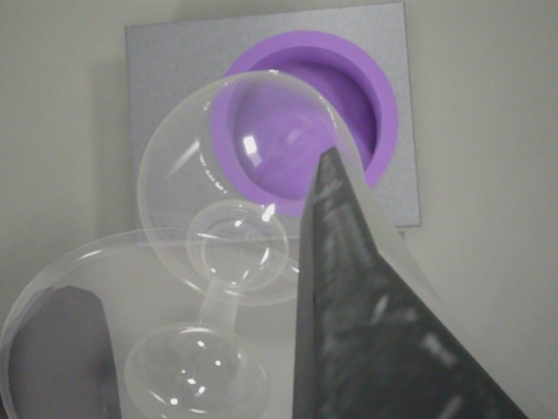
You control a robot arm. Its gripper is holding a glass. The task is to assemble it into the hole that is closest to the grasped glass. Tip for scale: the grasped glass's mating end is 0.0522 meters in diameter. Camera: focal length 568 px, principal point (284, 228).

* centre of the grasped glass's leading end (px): (267, 142)
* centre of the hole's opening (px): (303, 122)
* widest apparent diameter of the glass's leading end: 144 px
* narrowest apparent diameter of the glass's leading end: 137 px
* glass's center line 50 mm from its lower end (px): (250, 202)
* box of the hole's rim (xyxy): [226, 46, 382, 200]
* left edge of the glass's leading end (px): (197, 143)
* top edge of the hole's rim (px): (303, 45)
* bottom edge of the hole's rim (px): (303, 200)
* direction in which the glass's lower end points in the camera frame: [0.06, -0.44, 0.90]
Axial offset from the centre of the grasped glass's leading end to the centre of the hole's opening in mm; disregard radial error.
Hard to tell when looking along the axis: about 0 to 20 mm. A side view would help.
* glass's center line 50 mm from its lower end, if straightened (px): (249, 103)
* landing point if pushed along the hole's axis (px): (271, 149)
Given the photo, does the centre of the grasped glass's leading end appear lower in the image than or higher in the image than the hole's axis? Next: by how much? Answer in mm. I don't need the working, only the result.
lower, 9.3 mm
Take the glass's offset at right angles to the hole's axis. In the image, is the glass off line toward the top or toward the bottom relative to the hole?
Toward the bottom
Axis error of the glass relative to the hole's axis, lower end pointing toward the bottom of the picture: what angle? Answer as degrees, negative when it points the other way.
-28
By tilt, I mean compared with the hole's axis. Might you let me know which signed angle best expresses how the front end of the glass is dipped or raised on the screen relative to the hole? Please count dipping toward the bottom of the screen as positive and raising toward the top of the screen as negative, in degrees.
-28°
